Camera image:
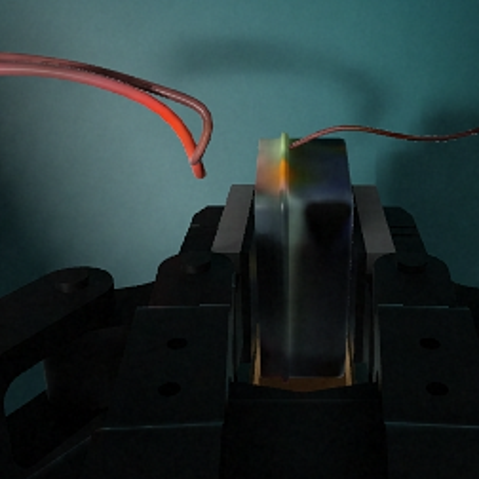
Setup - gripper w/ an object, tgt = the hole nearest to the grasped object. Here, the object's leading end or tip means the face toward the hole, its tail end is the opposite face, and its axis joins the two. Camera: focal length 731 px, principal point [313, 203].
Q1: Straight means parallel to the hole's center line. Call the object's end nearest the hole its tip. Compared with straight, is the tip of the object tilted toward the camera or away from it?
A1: The tip is tilted 8° away from the camera.
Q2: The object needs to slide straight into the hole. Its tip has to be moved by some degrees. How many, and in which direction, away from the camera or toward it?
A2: 8 degrees, toward the camera.
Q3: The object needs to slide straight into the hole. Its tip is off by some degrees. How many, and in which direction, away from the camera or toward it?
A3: 8 degrees, away from the camera.
